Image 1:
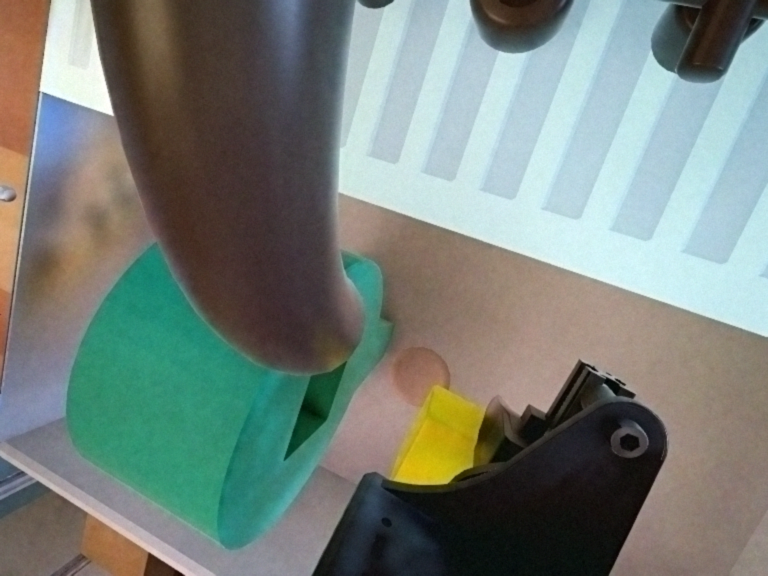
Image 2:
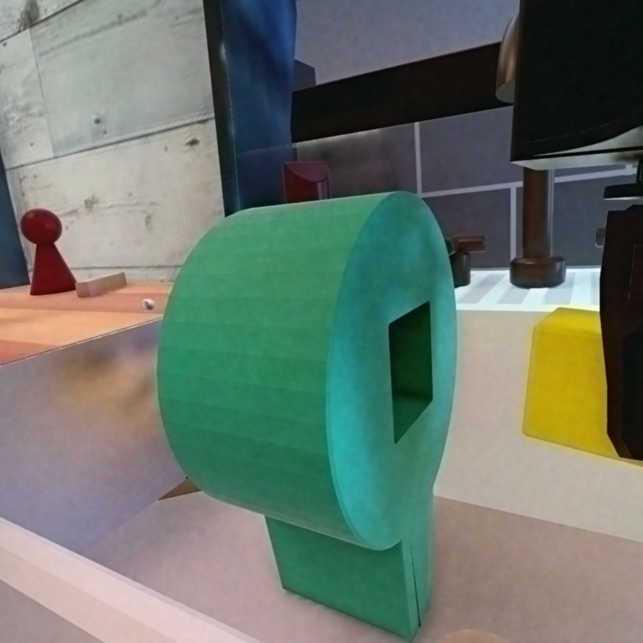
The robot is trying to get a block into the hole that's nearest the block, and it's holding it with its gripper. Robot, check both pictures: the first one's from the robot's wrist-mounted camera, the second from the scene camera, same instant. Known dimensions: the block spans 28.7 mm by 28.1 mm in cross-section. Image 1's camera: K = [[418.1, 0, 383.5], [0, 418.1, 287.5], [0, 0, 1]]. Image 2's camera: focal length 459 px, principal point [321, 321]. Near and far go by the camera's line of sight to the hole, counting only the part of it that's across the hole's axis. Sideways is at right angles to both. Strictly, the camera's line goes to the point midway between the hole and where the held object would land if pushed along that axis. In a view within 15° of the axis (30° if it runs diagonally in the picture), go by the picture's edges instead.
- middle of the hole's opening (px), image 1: [321, 396]
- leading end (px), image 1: [411, 434]
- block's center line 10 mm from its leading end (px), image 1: [439, 449]
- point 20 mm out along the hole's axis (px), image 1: [372, 421]
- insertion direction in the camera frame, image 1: [-0.90, -0.36, 0.23]
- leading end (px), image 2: [539, 366]
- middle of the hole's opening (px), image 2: [413, 367]
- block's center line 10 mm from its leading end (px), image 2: [582, 374]
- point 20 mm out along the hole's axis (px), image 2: [483, 373]
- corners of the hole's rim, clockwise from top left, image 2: [388, 324], [429, 300], [433, 399], [394, 445]
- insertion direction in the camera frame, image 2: [-0.86, -0.04, 0.51]
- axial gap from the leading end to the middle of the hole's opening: 33.5 mm
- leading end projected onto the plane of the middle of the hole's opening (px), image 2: [416, 357]
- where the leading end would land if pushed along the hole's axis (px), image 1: [321, 390]
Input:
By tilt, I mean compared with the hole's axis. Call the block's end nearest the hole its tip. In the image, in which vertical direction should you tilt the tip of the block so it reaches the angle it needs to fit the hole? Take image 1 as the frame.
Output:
Down
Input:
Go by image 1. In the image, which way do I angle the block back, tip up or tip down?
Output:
Tip down
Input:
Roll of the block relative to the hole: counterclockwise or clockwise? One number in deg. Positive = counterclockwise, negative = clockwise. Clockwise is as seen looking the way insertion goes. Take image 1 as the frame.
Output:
-2
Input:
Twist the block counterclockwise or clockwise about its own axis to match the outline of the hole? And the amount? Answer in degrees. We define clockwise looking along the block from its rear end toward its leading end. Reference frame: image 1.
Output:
2° counterclockwise
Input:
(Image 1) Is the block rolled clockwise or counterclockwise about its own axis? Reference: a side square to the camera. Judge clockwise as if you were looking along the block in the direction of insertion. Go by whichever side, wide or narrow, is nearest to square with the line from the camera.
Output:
counterclockwise
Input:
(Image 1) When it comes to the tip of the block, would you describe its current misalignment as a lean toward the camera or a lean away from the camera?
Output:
Toward
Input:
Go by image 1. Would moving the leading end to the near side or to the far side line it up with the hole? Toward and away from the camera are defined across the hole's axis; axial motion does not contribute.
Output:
far side
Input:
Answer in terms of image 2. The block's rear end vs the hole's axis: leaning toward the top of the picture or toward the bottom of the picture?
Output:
down
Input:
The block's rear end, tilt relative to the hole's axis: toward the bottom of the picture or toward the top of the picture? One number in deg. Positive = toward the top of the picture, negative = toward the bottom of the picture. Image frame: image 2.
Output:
-6
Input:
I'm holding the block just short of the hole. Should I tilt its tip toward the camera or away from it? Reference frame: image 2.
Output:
Toward the camera.
